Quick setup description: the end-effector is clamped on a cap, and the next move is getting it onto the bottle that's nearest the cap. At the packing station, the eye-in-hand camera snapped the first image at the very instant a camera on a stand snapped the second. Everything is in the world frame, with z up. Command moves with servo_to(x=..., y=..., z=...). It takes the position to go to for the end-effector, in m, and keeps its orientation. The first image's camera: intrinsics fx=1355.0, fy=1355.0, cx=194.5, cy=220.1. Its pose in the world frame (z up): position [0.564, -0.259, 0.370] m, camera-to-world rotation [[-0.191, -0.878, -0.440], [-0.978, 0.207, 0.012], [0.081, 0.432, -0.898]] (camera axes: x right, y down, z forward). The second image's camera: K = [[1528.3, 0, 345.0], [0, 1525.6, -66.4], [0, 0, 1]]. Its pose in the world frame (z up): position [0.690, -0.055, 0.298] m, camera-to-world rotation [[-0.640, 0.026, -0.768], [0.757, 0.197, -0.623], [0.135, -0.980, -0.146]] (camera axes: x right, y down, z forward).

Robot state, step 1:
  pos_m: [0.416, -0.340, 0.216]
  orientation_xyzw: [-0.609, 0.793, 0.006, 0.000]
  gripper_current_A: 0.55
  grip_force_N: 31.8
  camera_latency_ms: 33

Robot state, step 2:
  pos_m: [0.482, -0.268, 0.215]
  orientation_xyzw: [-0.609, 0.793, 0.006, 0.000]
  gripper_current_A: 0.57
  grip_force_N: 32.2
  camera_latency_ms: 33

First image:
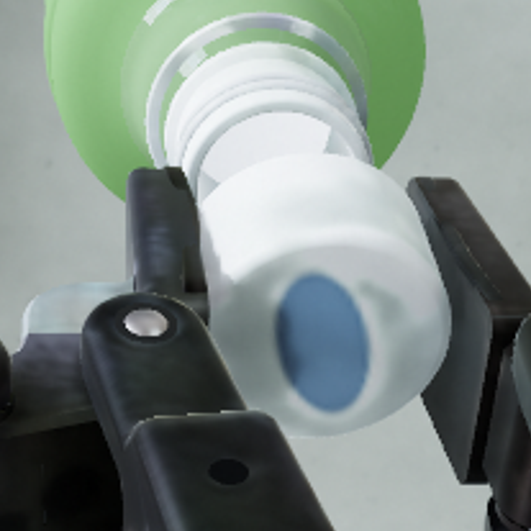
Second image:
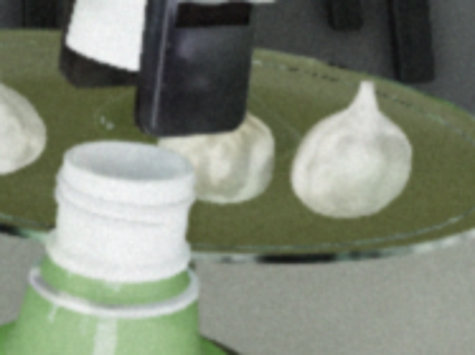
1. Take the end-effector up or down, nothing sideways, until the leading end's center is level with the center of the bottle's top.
servo_to(x=0.482, y=-0.268, z=0.194)
